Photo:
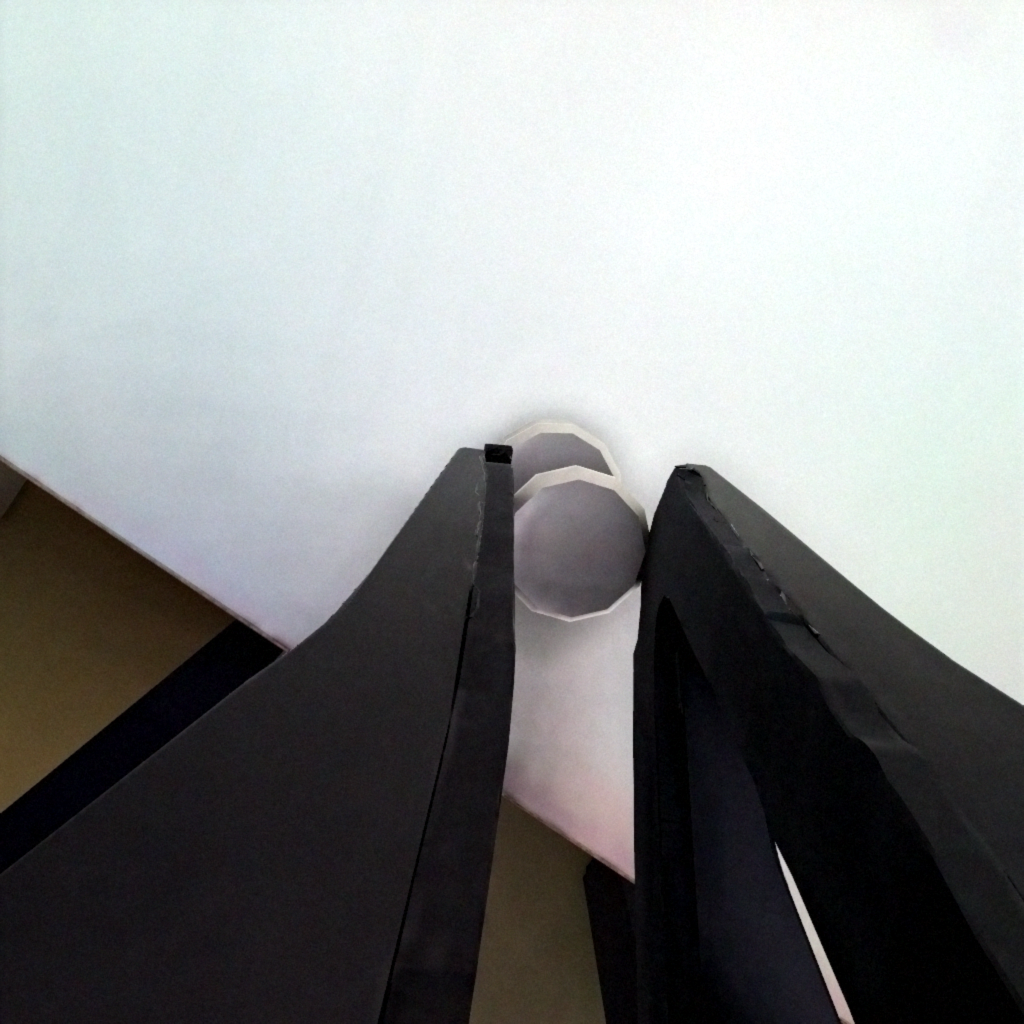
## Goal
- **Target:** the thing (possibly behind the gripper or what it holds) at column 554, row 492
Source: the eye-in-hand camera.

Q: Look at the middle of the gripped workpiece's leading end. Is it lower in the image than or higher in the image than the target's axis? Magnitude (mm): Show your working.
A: Leading end at (570, 539), target at (554, 492)
Gap along the axis ≈ 9.0 mm
Pushed straight on, it lands at (564, 526)
Its miss has a component of 33.6 px toward the bottom of the picture
Scale that way ≈ 8.39 px/mm
Offset = 33.6 / 8.39 = 4.0 mm
=> 4.0 mm lower
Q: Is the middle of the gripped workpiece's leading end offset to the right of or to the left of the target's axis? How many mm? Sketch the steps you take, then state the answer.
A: Leading end at (570, 539), target at (554, 492)
Gap along the axis ≈ 9.0 mm
Pushed straight on, it lands at (564, 526)
Its miss has a component of 10.1 px to the right
Scale that way ≈ 8.47 px/mm
Offset = 10.1 / 8.47 = 1.2 mm
=> 1.2 mm right
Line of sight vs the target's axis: 8°
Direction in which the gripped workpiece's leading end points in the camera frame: [-0.03, -0.18, 0.98]
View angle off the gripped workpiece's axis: 14°
